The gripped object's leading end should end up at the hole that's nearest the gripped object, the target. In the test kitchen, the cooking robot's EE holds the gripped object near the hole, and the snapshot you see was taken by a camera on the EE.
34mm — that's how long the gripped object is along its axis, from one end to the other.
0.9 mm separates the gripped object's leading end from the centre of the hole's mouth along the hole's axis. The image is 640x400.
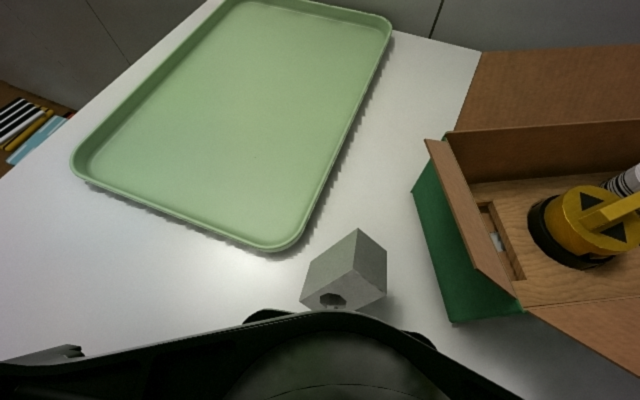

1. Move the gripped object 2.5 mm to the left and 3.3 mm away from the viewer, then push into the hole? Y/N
No. That move goes the wrong way. Move the gripped object 2.5 mm to the left and 3.3 mm toward the viewer. Then push it straight in.
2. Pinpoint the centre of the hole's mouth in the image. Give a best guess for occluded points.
(332, 301)
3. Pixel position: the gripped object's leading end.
(336, 307)
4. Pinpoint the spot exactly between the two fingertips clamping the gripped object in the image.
(325, 359)
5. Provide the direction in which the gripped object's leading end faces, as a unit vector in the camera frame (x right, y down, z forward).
[0.22, -0.54, 0.81]
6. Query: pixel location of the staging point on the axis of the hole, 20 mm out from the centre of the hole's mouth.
(327, 333)
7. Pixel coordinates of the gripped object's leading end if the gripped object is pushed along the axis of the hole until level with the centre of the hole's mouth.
(336, 306)
